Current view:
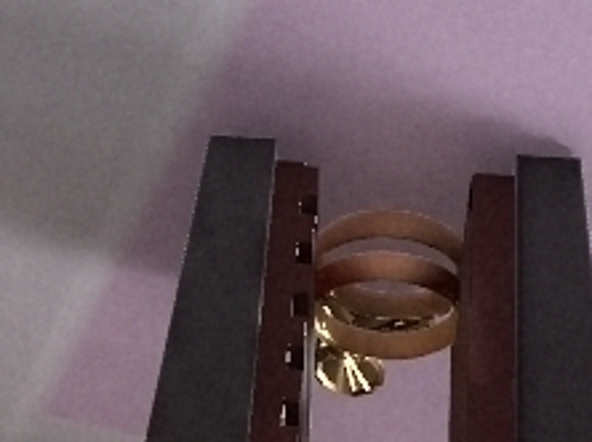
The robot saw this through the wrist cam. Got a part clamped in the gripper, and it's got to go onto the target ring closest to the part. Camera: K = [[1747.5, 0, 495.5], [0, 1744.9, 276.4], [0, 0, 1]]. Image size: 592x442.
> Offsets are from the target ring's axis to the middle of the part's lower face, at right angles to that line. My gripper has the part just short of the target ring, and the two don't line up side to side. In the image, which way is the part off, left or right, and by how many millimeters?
Left, 0.8 mm
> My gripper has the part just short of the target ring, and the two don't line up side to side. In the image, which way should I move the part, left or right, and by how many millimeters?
Right, 0.8 mm
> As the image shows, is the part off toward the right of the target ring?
No
